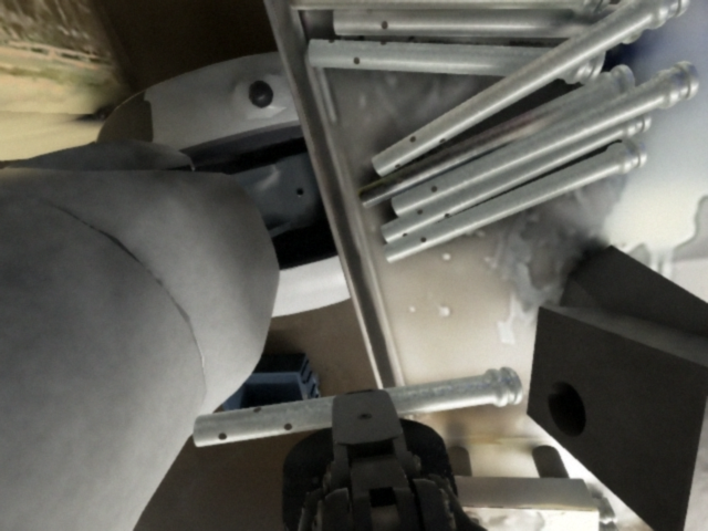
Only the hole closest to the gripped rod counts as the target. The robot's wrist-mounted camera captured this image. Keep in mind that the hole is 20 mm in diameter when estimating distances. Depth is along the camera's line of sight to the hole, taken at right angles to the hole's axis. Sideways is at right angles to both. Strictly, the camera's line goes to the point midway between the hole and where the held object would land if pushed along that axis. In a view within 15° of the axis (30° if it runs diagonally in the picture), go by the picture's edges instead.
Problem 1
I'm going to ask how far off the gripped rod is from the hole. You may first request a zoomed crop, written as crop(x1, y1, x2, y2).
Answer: crop(320, 231, 620, 531)
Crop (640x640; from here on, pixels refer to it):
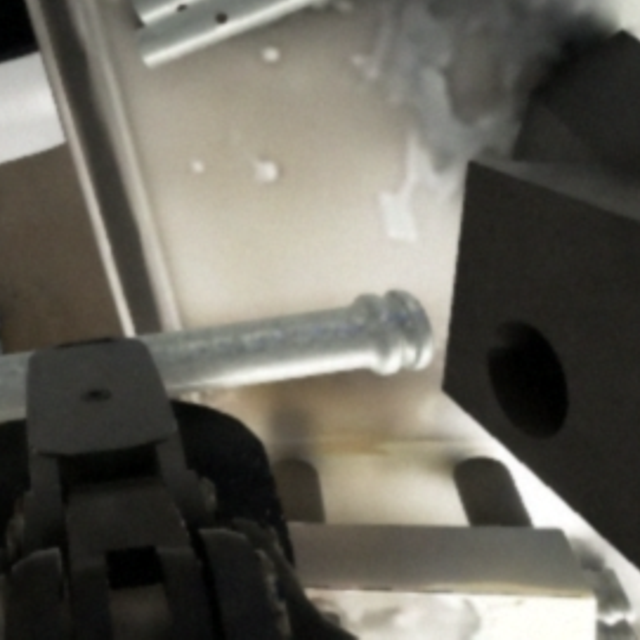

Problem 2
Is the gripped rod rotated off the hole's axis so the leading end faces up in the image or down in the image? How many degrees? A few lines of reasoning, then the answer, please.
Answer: Leading end at [414, 327]
50 mm back along its center line: [160, 364]
If it were straight, that would be at [161, 325]
The difference has a component of 38.9 px down in the image
At about 5.7 px/mm, that's 38.9 / 5.7 = 6.8 mm
Its tail end leans asin(6.8 / 50) = 8° that way, so its leading end points up in the image
=> Up, 8°

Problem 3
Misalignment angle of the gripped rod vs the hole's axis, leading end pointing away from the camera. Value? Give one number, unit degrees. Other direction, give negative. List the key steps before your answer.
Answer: If it were straight, the gripped rod would be seen about 60° from end-on
It's seen about 64° from end-on
Its tail end leans 64 - 60 = 4° farther from the camera, so its leading end points closer to the camera
=> -4

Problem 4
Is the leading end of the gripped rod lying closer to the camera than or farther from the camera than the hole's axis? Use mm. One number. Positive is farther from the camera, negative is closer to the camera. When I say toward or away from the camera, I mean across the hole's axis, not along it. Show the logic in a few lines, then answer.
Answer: Leading end at [414, 327], hole at [524, 377]
Gap along the axis ≈ 16.0 mm
Pushed straight in, it lands at [491, 328]
Its miss has a component of 23.3 px farther from the camera
Scale that way ≈ 3.55 px/mm
Offset = 23.3 / 3.55 = 6.6 mm
=> 6.6
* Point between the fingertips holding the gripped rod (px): [86, 352]
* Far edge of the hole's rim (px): [489, 376]
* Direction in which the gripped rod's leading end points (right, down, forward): [0.99, -0.12, 0.07]
